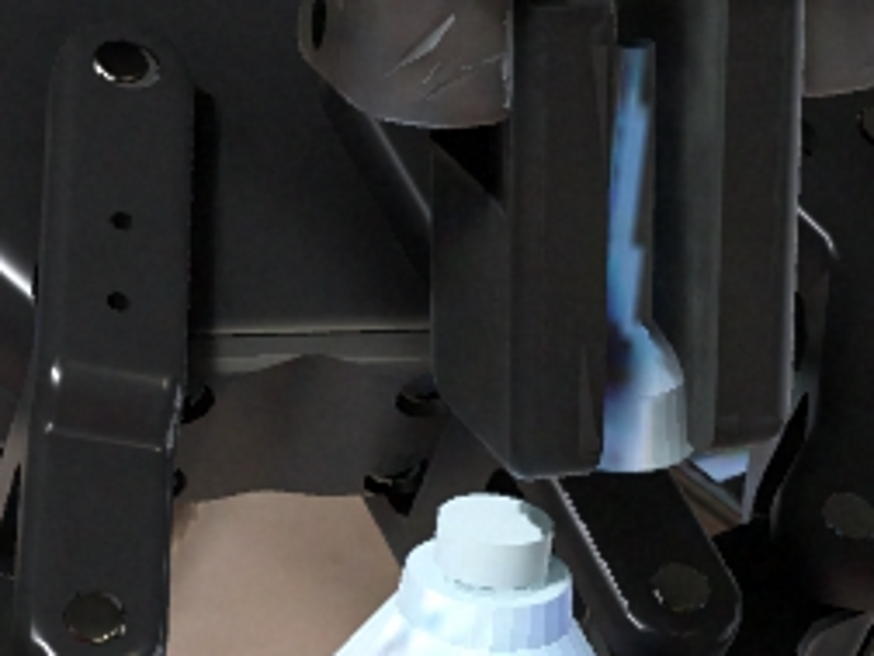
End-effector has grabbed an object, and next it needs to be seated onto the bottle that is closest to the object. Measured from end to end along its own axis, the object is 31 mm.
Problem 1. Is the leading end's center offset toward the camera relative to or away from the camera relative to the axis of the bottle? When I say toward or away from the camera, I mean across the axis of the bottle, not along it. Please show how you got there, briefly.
Leading end at (612, 438), bottle at (496, 519)
Gap along the axis ≈ 9.6 mm
Pushed straight on, it lands at (596, 550)
Its miss has a component of 17.2 px toward the camera
Scale that way ≈ 5.44 px/mm
Offset = 17.2 / 5.44 = 3.2 mm
Answer: Toward
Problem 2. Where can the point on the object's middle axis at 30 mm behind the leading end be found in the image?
(640, 62)
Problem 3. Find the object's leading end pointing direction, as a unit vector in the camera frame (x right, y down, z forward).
[-0.08, 0.92, 0.38]
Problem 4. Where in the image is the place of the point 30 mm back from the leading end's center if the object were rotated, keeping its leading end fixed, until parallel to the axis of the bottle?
(664, 69)
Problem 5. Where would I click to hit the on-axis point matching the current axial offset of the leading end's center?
(510, 407)
